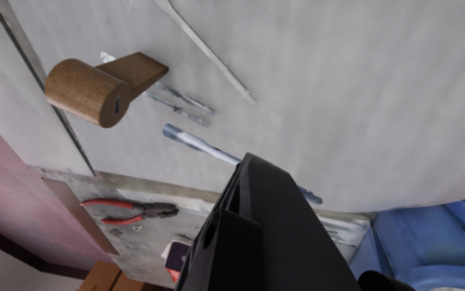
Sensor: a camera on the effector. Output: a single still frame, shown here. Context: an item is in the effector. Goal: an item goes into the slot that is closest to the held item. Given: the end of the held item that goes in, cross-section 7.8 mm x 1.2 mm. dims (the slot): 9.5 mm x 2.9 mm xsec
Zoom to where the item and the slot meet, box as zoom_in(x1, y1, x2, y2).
zoom_in(90, 50, 250, 210)
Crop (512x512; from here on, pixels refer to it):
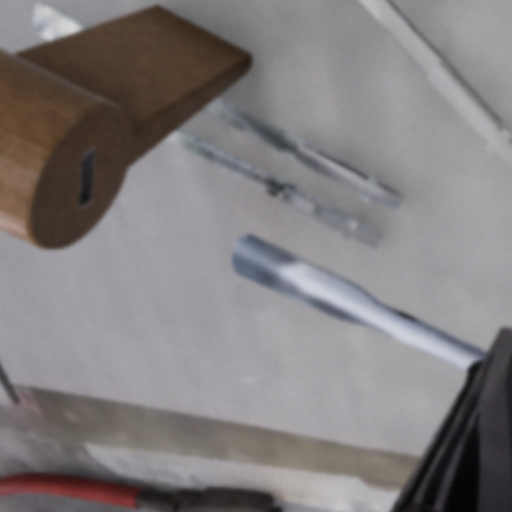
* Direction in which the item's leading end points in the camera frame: [-0.89, -0.42, -0.16]
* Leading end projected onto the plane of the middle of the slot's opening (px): (69, 173)
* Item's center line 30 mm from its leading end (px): (411, 332)
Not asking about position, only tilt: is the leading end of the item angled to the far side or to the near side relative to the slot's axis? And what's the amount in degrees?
0°
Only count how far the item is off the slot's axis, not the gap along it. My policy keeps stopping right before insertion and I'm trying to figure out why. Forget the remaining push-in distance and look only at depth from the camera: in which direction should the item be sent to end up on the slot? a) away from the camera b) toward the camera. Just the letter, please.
a
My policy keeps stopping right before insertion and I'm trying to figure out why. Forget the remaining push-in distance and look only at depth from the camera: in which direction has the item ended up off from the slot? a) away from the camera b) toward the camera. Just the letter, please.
b
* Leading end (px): (234, 250)
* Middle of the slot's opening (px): (86, 179)
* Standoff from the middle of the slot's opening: 25 mm
